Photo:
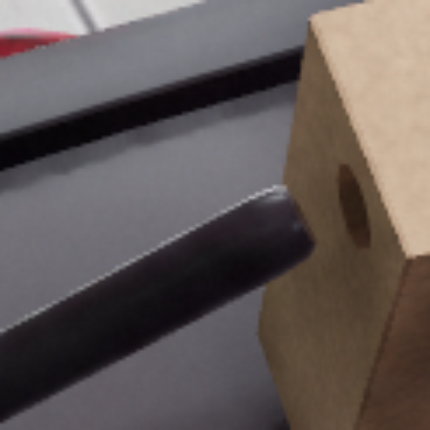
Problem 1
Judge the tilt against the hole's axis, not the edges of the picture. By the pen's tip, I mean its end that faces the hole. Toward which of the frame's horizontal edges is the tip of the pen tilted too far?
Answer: Toward the top edge
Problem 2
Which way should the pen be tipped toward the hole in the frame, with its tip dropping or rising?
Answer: dropping
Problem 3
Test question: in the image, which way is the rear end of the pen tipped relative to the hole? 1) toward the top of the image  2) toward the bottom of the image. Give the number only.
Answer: 2
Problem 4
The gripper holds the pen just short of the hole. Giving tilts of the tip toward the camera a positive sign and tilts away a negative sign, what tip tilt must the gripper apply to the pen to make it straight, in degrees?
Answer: -20°
